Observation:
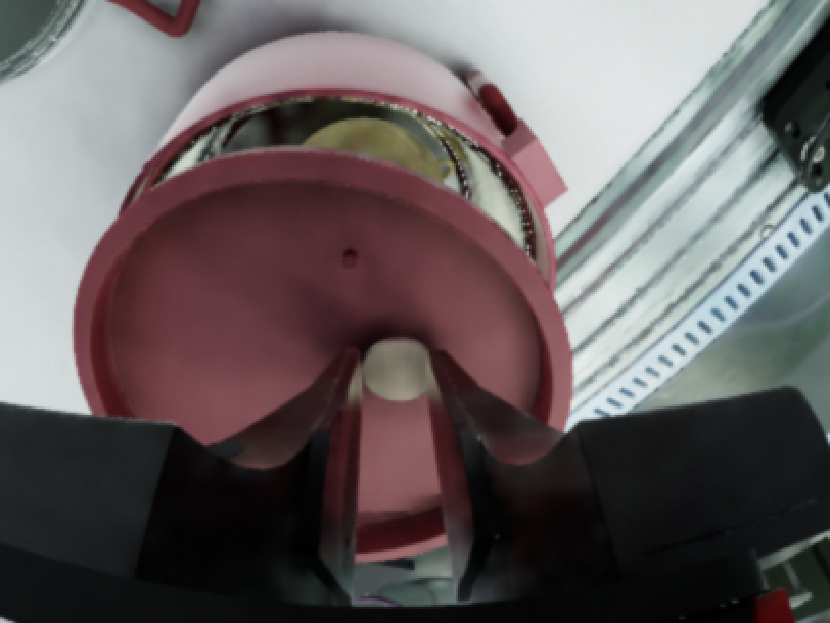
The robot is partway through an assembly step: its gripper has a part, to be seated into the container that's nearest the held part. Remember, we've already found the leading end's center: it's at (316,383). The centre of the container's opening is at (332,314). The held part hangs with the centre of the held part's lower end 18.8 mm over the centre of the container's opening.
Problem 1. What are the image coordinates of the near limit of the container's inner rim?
(345,96)
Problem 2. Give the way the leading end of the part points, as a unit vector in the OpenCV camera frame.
[-0.04, -0.32, 0.95]
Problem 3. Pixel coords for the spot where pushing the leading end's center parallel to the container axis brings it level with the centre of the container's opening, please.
(317,339)
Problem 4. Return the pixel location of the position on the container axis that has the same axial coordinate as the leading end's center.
(331,357)
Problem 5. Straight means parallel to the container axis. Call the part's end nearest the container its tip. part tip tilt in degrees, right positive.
6
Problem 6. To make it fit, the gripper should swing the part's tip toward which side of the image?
Left
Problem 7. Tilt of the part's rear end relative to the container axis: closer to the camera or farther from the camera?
Closer
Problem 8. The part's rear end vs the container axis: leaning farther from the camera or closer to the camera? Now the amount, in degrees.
11 deg closer
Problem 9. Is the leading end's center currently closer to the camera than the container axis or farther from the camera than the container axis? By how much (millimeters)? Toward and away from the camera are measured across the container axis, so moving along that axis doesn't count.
11.5 mm farther
